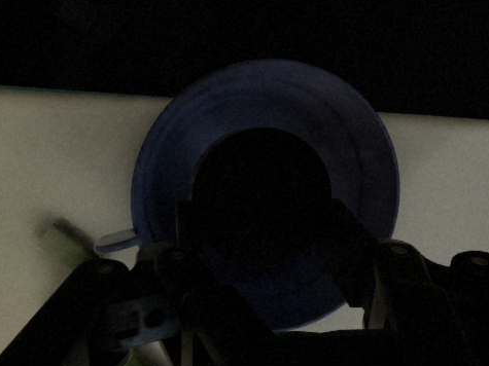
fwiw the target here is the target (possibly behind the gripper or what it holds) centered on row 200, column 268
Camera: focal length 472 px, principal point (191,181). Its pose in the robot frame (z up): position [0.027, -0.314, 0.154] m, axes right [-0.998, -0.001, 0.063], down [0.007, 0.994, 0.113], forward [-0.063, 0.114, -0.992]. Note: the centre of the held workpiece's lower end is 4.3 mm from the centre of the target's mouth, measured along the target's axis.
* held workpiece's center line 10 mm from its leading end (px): (259,196)
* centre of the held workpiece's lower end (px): (254,192)

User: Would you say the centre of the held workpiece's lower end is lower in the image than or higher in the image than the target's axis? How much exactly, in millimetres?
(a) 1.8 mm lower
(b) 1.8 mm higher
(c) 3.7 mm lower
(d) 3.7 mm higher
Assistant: d

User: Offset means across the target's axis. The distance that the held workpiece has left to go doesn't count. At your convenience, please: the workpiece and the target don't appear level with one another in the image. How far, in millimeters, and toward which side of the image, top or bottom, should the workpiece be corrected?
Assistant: Toward the bottom, 3.7 mm
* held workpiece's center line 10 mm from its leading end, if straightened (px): (259,196)
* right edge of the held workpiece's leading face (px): (317,192)
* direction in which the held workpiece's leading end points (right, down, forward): [-0.07, -0.12, 0.99]

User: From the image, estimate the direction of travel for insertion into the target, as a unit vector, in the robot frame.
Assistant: [0.00, 0.00, -1.00]

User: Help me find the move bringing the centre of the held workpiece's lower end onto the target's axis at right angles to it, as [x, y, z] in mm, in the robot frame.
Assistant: [-6.4, 3.7, 0.0]

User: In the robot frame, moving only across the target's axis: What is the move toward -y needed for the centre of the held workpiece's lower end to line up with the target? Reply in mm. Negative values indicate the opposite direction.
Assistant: -3.7
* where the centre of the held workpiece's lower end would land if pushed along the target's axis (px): (251,191)

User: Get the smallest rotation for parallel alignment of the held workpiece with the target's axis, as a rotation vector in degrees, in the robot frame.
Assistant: [1, 1, 0]

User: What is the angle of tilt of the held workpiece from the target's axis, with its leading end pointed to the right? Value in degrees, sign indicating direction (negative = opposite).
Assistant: -1

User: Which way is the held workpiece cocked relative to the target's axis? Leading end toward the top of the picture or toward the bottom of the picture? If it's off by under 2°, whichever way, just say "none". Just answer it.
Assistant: none
